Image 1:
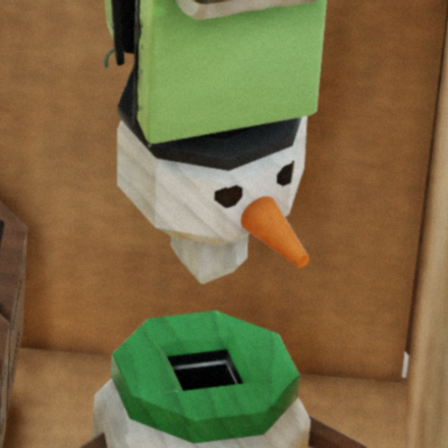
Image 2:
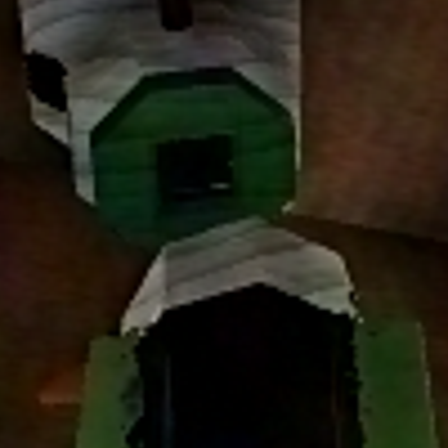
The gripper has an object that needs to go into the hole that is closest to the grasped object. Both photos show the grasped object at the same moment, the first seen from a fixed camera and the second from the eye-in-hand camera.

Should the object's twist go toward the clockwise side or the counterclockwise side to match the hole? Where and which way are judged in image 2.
clockwise
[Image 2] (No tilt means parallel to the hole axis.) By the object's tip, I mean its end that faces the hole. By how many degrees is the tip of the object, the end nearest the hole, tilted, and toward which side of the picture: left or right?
6° to the right
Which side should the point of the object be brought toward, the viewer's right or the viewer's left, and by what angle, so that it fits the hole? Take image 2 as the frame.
The viewer's left, 6°
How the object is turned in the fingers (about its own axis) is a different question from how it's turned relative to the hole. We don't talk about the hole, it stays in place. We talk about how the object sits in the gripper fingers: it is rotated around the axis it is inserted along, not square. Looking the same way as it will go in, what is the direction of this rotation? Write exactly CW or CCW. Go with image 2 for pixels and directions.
CCW
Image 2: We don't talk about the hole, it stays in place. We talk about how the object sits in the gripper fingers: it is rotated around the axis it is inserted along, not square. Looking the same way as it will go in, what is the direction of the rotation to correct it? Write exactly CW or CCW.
CW
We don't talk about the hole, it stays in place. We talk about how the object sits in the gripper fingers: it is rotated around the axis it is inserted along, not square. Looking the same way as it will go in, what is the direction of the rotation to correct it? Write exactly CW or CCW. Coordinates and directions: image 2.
CW
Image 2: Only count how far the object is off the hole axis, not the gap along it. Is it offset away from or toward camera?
Away
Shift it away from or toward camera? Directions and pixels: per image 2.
Toward
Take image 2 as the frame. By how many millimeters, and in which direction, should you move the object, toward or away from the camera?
0.7 mm toward the camera
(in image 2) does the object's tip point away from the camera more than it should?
yes
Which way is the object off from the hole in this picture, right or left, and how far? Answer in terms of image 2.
Right, 2.8 mm
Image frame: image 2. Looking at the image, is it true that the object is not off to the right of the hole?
No
